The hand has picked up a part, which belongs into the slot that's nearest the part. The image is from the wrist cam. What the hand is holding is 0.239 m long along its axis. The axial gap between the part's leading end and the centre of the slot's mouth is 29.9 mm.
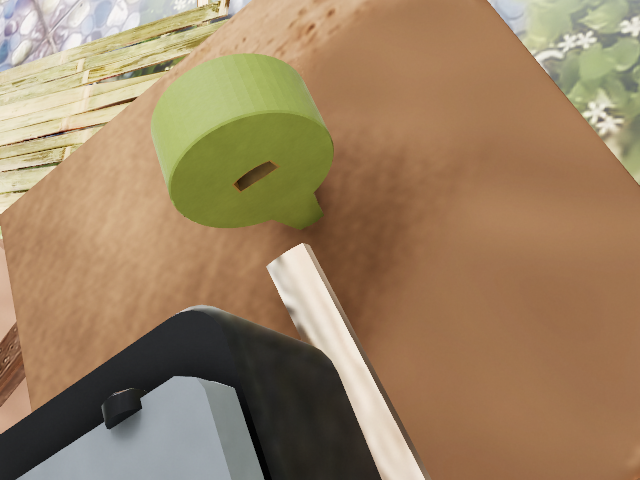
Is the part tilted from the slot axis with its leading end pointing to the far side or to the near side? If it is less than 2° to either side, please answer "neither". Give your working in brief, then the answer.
If it were straight, the part would be seen about 59° from end-on
It's seen about 68° from end-on
Its back end leans 68 - 59 = 9° to the far side, so its leading end points to the near side
Final answer: Near side

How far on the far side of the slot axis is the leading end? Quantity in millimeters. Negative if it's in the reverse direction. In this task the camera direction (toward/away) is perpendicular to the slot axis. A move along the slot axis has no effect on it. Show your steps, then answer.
Leading end at (286, 255), slot at (254, 175)
Gap along the axis ≈ 29.9 mm
Pushed straight in, it lands at (254, 175)
Its miss has a component of 0.2 px to the near side
Scale that way ≈ 2.1 px/mm
Offset = 0.2 / 2.1 = 0.1 mm
Final answer: -0.1

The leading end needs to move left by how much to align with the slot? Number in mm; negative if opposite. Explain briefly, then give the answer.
Leading end at (286, 255), slot at (254, 175)
Gap along the axis ≈ 29.9 mm
Pushed straight in, it lands at (254, 175)
Its miss has a component of 0.4 px right
Scale that way ≈ 3.38 px/mm
Offset = 0.4 / 3.38 = 0.1 mm
Final answer: 0.1
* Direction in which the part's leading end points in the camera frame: [-0.44, -0.82, 0.37]
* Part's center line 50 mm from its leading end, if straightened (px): (353, 424)
